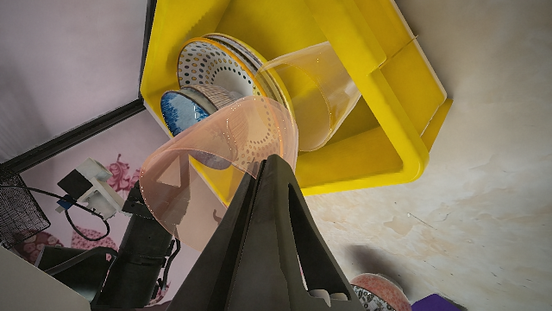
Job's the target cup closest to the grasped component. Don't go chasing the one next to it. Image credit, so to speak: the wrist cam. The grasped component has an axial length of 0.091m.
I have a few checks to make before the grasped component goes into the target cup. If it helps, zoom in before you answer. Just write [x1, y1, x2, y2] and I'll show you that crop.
[90, 10, 350, 270]
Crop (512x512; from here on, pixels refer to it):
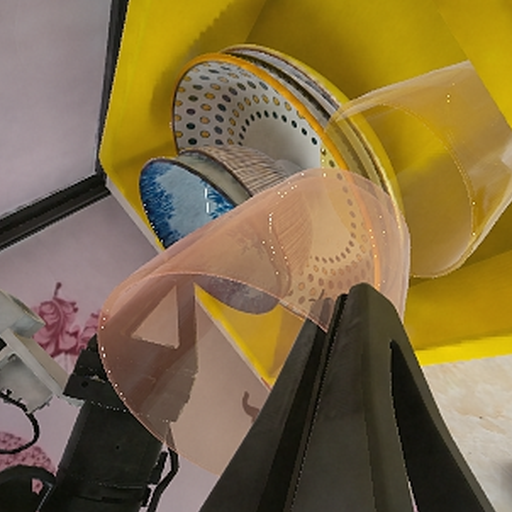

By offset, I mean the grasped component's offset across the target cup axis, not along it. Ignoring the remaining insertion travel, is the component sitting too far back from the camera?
Yes.

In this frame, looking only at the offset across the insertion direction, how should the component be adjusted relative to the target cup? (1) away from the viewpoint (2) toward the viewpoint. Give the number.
2

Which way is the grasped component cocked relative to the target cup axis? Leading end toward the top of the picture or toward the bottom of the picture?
Up

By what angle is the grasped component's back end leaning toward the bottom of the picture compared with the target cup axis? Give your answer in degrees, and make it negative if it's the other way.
12

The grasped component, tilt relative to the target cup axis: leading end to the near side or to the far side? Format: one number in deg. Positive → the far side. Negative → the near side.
24

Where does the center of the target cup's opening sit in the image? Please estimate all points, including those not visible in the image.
(390, 196)

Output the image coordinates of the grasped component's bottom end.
(337, 238)

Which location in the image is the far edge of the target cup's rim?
(348, 228)

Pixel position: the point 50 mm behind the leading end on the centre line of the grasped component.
(291, 310)

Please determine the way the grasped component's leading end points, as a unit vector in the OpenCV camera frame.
[0.26, -0.55, 0.79]

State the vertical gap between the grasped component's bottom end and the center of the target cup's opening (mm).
30.2 mm

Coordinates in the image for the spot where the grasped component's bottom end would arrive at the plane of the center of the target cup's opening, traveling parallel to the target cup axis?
(383, 204)

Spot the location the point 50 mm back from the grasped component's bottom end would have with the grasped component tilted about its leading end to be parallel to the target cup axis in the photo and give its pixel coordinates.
(243, 307)
